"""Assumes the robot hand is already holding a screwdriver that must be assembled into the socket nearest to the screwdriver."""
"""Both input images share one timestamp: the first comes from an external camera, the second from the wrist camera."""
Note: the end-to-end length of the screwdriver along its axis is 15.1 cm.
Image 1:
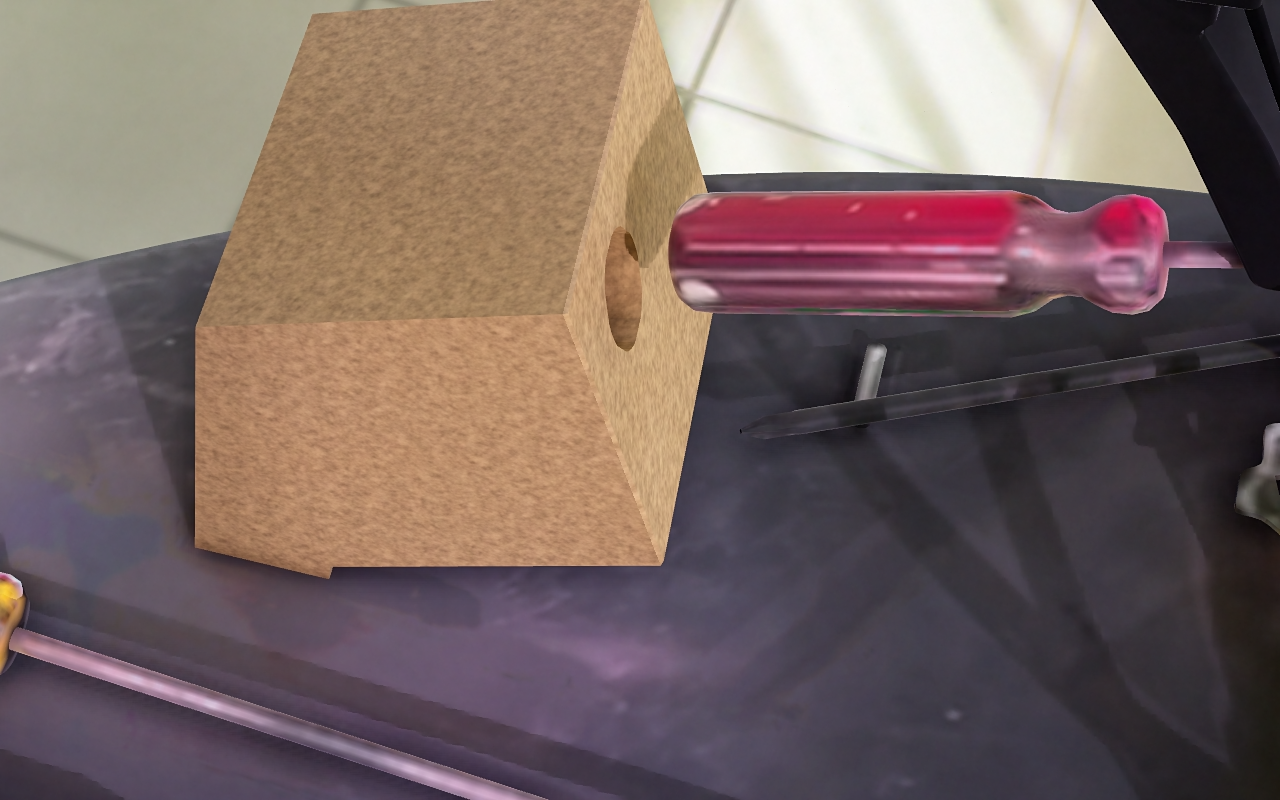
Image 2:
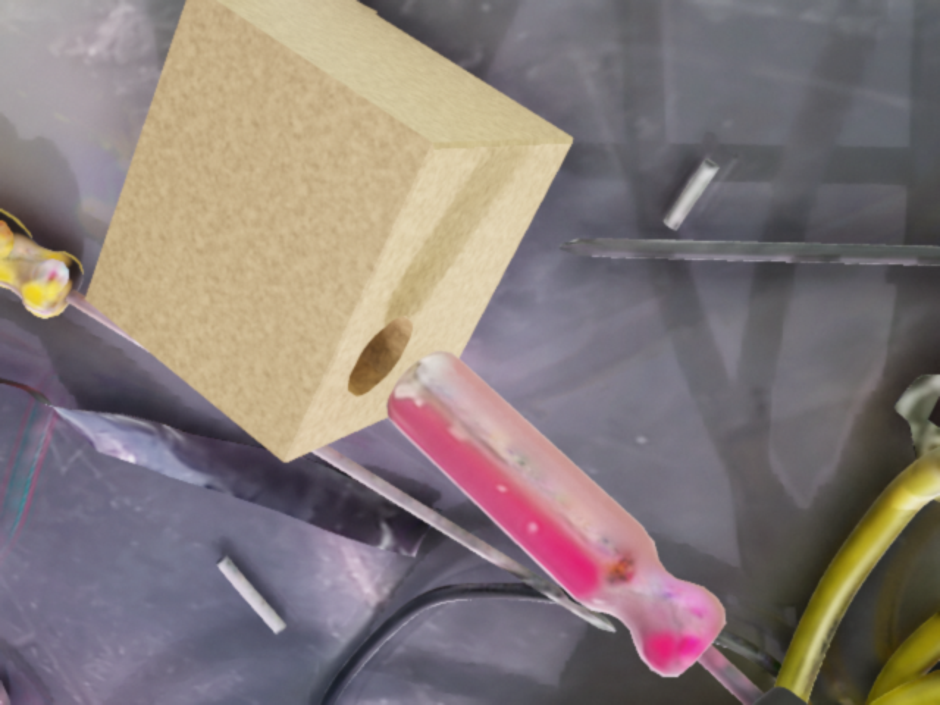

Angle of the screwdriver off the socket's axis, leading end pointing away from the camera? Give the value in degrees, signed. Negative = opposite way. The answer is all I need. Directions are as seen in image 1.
+5

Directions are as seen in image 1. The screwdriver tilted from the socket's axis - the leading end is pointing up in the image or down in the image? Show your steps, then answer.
Leading end at (675, 252)
50 mm back along its center line: (1030, 254)
If it were straight, that would be at (1036, 237)
The difference has a component of 16.7 px down in the image
At about 7.55 px/mm, that's 16.7 / 7.55 = 2.2 mm
Its rear end leans asin(2.2 / 50) = 3° that way, so its leading end points up in the image
Answer: Up

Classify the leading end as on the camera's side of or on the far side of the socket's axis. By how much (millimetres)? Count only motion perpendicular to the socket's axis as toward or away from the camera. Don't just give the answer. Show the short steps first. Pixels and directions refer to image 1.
Image 1: leading end at (675, 252), socket at (623, 289)
Image 2: leading end at (408, 375), socket at (381, 356)
Let g be the gap along the axis, d the offset away from image 1's camera, and s the offset downward in image 1
s ≈ -4.8 mm
In image 1 it looks 7.5 mm out along the axis: 0.96 g + 0.29 d = 7.5
In image 2 it looks -0.3 mm across the axis (down is positive): -0.95 d + 0.31 s = -0.3
Solving: g = 8.2 mm, d = -1.3 mm
Answer: 1.3 mm to the camera's side
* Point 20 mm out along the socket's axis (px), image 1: (761, 283)
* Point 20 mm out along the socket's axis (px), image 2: (464, 419)
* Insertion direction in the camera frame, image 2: [-0.77, -0.56, 0.30]
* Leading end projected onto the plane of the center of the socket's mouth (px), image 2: (374, 349)
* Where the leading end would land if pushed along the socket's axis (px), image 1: (619, 254)

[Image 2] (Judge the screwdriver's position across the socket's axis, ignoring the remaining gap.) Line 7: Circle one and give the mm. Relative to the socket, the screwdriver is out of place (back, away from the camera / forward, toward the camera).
Forward, toward the camera, 5.0 mm

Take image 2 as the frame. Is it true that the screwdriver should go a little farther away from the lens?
Yes
